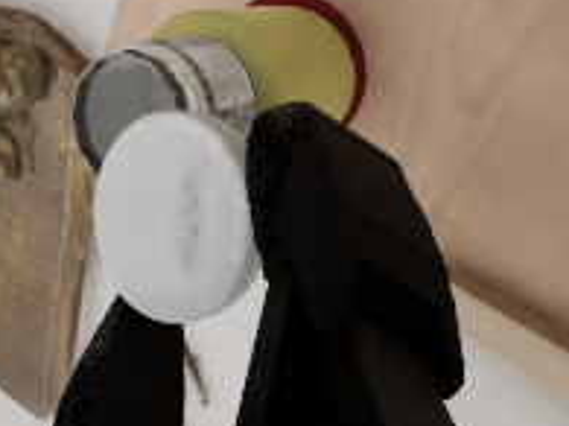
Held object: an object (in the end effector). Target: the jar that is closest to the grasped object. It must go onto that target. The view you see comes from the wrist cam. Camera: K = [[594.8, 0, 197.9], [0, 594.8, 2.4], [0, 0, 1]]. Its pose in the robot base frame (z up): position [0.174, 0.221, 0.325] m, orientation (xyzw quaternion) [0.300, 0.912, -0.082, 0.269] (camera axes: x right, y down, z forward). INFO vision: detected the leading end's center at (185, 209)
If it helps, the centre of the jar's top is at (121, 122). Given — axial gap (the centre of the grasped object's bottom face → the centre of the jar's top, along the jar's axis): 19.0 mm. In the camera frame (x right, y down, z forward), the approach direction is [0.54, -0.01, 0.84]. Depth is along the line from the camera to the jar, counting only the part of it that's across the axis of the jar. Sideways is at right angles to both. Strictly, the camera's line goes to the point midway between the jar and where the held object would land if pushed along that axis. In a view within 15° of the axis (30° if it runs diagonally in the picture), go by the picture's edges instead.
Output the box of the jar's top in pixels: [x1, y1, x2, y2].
[70, 51, 180, 194]

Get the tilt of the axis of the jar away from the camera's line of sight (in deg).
41°

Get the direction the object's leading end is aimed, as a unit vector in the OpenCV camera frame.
[0.59, 0.19, 0.78]

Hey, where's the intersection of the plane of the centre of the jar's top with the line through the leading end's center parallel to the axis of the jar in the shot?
(217, 192)

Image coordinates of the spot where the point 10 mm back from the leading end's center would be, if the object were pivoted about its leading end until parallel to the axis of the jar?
(166, 219)

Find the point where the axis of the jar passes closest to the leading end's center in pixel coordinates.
(85, 132)

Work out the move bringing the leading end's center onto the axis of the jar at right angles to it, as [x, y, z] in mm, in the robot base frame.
[22.0, -39.3, 0.0]

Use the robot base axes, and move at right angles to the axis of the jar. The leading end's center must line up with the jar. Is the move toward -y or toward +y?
-y

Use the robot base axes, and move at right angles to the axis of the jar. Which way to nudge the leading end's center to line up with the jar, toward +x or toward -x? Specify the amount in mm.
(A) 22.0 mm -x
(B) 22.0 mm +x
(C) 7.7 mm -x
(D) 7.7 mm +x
B

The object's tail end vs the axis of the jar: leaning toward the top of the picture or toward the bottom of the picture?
up

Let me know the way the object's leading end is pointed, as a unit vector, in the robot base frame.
[0.06, 0.21, -0.98]

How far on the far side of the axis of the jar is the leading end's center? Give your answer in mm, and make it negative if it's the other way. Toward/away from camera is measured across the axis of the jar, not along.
-29.6

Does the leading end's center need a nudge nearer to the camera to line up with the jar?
no
